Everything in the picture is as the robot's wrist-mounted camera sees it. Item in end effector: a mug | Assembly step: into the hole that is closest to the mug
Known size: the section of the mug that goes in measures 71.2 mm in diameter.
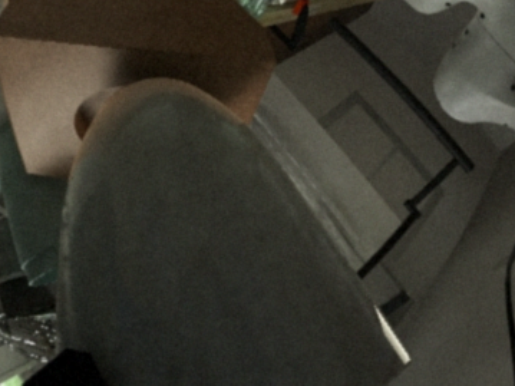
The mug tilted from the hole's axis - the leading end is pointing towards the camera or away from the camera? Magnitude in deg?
away, 12°
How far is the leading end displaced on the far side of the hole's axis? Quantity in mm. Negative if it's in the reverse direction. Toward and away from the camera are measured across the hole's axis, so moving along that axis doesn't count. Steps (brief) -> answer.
Leading end at (155, 126), hole at (135, 130)
Gap along the axis ≈ 11.4 mm
Pushed straight in, it lands at (155, 110)
Its miss has a component of 20.2 px towards the camera
Scale that way ≈ 1.14 px/mm
Offset = 20.2 / 1.14 = 17.7 mm
Final answer: -17.7
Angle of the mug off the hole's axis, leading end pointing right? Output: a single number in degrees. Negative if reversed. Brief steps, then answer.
Leading end at (155, 126)
50 mm back along its center line: (173, 200)
If it were straight, that would be at (154, 213)
The difference has a component of 17.8 px right
At about 2.36 px/mm, that's 17.8 / 2.36 = 7.5 mm
Its rear end leans asin(7.5 / 50) = 9° that way, so its leading end points left
Final answer: -9
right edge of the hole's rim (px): (196, 132)
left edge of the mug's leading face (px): (95, 129)
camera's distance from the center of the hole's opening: 20.4 cm
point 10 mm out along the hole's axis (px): (134, 143)
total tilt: 15°
